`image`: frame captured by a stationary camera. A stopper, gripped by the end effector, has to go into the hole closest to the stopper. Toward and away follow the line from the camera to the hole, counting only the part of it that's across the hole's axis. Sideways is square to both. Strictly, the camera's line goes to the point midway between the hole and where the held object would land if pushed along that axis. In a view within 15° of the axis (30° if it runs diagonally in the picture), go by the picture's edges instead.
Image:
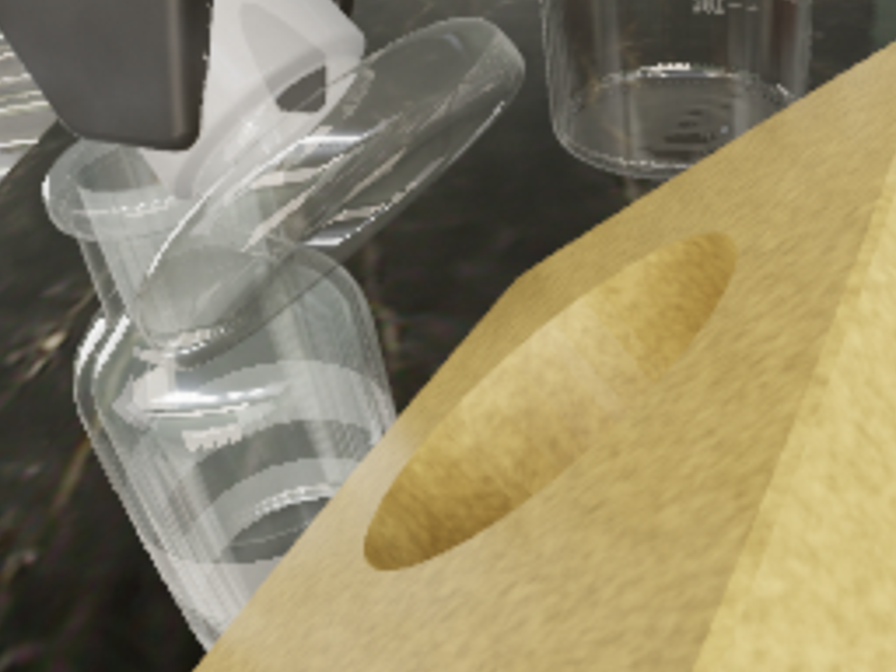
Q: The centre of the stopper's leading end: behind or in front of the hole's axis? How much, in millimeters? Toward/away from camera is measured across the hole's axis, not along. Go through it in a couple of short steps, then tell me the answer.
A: Leading end at (356,225), hole at (540,390)
Gap along the axis ≈ 19.9 mm
Pushed straight in, it lands at (513,405)
Its miss has a component of 6.5 px away from the viewer
Scale that way ≈ 2.86 px/mm
Offset = 6.5 / 2.86 = 2.3 mm
=> behind, 2.3 mm
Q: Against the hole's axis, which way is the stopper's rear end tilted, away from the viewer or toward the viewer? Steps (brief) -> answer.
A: If it were straight, the stopper would be seen about 90° from end-on
It's seen about 97° from end-on
Its rear end leans 97 - 90 = 7° away from the viewer, so its leading end points toward the viewer
=> away
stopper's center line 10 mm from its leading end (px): (280,132)
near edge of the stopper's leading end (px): (330,201)
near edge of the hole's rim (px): (595,444)
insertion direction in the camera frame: [0.61, 0.75, 0.26]
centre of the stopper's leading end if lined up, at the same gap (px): (380,204)
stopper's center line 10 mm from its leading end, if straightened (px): (278,131)
